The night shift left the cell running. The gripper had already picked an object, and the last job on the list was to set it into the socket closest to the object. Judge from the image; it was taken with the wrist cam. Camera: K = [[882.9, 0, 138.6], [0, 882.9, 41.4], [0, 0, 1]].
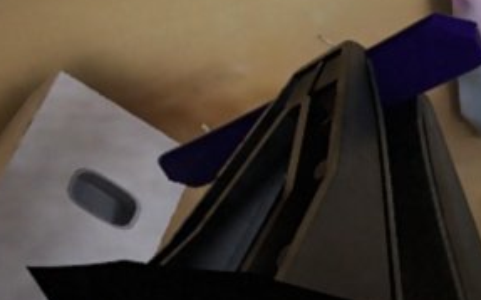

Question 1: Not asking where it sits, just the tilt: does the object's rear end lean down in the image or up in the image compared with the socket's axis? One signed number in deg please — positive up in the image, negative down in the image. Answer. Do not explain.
3

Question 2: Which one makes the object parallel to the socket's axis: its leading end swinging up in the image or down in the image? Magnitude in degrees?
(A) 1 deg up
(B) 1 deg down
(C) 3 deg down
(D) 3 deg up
D

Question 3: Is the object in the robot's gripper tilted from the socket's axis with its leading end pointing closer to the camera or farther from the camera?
closer

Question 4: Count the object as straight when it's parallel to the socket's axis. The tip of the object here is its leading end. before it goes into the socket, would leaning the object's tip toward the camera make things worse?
yes

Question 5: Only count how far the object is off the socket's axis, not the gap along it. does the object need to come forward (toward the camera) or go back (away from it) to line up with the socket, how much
forward, 3 mm

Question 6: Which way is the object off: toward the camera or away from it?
Away from the camera, 3 mm.
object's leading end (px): [173, 175]
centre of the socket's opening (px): [104, 199]
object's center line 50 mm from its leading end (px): [337, 98]
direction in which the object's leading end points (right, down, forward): [-0.49, 0.36, 0.79]
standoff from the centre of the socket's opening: 34 mm
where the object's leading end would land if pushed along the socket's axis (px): [115, 196]
